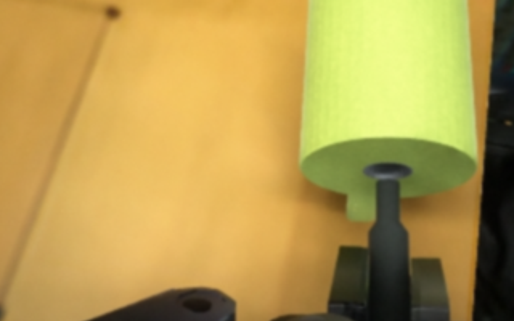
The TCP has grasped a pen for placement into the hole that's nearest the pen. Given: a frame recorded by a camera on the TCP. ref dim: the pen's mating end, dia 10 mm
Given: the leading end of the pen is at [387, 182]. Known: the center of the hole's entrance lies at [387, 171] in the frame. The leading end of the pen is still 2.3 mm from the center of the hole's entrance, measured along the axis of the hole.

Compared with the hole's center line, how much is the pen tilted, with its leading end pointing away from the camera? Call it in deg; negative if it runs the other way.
1

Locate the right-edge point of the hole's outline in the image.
[411, 171]

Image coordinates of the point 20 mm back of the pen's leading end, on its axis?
[388, 262]

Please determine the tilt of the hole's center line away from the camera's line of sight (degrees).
70°

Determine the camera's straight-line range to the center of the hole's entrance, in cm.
16.0 cm

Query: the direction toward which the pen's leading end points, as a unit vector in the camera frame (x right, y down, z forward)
[0.02, -0.90, 0.44]

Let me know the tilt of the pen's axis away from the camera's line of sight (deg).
70°

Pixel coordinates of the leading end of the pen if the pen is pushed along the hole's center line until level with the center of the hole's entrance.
[387, 174]

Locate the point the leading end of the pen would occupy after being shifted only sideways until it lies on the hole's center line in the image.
[387, 180]
